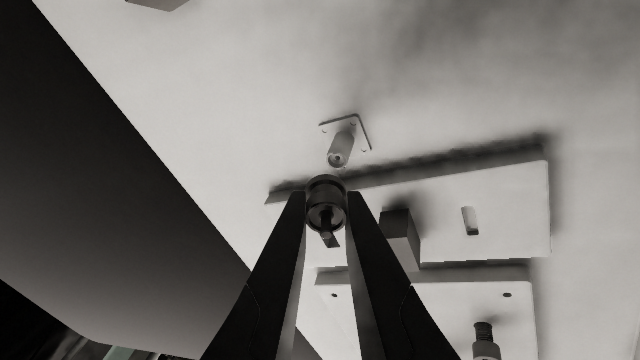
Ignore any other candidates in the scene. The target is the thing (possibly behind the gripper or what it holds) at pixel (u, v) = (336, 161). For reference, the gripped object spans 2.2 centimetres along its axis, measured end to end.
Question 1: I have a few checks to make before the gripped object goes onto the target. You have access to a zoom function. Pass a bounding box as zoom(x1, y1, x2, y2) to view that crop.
zoom(240, 100, 380, 240)
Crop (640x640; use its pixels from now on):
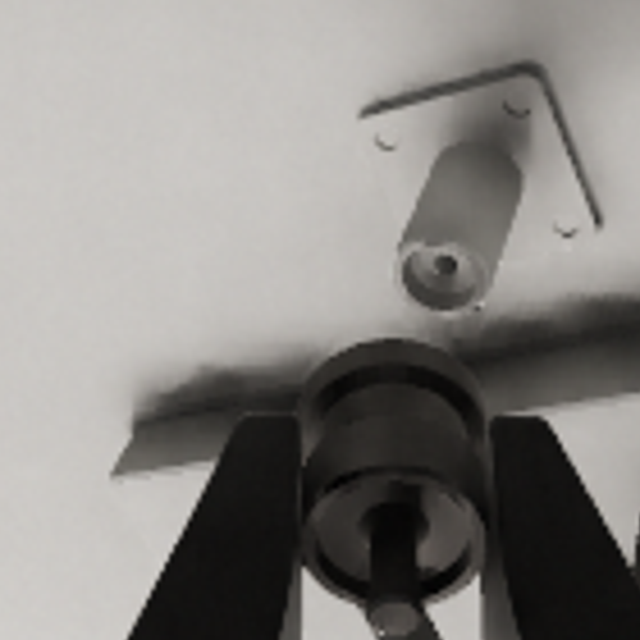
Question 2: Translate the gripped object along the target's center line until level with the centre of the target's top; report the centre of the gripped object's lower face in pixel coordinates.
[422, 331]
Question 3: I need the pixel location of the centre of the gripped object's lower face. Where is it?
[391, 413]
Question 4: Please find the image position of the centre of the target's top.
[439, 279]
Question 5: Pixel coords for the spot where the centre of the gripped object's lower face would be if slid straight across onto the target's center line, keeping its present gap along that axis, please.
[408, 361]
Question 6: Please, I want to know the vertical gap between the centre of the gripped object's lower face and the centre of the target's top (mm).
10.6 mm
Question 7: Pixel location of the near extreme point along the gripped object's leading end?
[417, 337]
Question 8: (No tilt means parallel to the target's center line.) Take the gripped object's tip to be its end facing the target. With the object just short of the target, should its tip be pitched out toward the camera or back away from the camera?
Out toward the camera
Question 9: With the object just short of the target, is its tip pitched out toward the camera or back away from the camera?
Back away from the camera
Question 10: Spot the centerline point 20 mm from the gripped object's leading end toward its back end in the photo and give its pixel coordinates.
[394, 595]
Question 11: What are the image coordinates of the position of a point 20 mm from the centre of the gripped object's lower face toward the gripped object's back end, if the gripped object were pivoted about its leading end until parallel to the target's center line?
[318, 605]
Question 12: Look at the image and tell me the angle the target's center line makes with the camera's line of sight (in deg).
38°
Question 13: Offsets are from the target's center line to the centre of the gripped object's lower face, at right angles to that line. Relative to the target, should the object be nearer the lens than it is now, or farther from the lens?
Nearer
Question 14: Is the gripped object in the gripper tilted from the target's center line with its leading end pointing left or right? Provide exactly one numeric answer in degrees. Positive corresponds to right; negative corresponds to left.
-13
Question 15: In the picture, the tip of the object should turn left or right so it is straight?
right
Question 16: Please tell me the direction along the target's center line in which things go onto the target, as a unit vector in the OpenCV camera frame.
[0.26, -0.62, 0.74]
